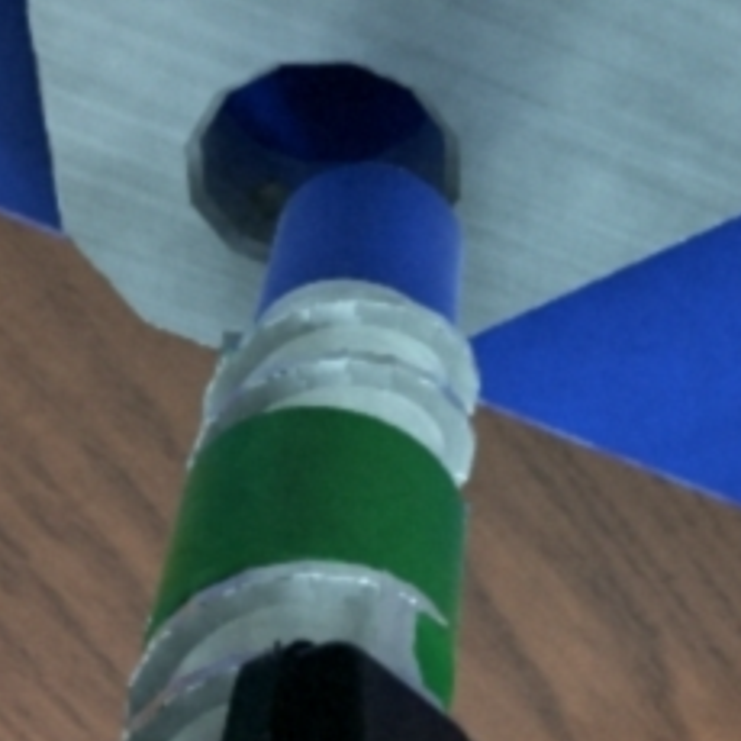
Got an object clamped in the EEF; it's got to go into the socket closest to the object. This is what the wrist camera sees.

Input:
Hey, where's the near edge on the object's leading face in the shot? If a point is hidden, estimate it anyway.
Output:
(376, 154)
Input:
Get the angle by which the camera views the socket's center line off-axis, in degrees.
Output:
38
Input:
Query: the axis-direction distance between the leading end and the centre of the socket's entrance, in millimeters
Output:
3
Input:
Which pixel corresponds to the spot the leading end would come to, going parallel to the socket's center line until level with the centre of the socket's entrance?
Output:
(373, 206)
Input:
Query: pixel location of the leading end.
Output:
(372, 226)
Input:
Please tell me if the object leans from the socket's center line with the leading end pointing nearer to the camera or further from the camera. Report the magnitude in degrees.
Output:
7° further
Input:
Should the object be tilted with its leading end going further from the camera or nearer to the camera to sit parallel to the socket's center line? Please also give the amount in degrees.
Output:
7° nearer
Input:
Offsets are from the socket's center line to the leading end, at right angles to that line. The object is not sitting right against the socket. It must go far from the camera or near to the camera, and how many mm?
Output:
Near to the camera, by 4 mm.
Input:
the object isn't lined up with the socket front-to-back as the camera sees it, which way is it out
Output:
back, away from the camera
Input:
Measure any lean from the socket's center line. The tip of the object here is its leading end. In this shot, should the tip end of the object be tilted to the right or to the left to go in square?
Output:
It should be tilted to the left.
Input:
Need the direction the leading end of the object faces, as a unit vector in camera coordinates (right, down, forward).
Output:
[0.08, -0.52, 0.85]
